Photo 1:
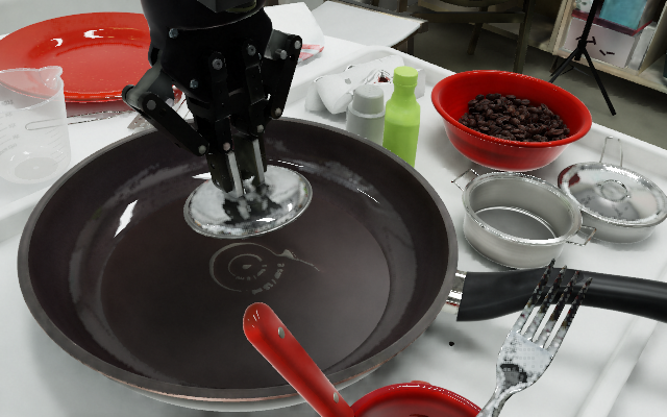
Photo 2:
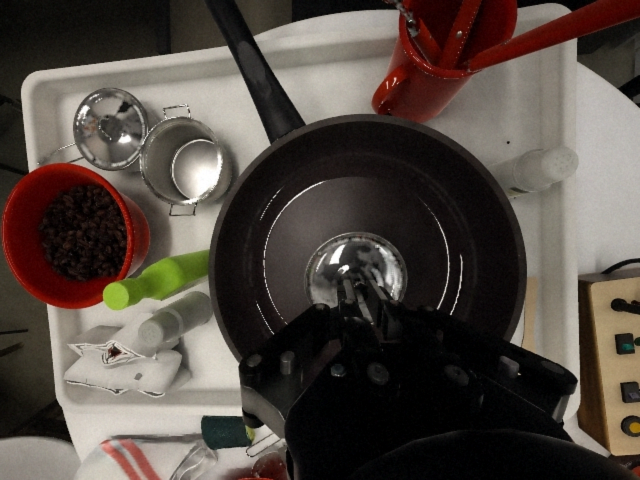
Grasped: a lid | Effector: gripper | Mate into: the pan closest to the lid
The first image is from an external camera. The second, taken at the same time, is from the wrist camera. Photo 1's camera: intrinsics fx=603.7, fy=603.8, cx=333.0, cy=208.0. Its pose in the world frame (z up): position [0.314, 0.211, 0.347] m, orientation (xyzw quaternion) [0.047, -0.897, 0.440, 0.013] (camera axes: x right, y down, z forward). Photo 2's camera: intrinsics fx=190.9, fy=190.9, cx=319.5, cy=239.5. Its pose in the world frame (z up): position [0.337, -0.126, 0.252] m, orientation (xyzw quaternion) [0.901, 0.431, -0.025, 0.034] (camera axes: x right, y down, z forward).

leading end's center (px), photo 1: (248, 201)
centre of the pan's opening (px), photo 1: (248, 218)
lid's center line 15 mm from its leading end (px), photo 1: (244, 183)
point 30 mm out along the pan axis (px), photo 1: (247, 185)
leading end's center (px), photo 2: (355, 281)
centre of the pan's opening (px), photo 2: (356, 274)
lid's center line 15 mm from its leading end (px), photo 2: (358, 288)
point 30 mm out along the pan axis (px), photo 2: (361, 282)
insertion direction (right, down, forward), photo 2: [0.07, -0.04, 1.00]
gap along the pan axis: 12.9 mm
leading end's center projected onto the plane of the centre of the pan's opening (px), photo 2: (353, 278)
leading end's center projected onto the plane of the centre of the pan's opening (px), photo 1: (248, 214)
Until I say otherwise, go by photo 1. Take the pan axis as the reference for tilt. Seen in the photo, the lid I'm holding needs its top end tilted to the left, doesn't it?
No
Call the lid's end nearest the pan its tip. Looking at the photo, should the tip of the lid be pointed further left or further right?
It should be pointed further left.
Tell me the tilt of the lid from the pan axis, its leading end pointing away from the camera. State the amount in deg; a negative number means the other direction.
-5
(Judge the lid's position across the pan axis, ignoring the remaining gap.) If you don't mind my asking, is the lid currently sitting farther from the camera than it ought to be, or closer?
farther
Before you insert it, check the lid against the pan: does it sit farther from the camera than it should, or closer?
Farther
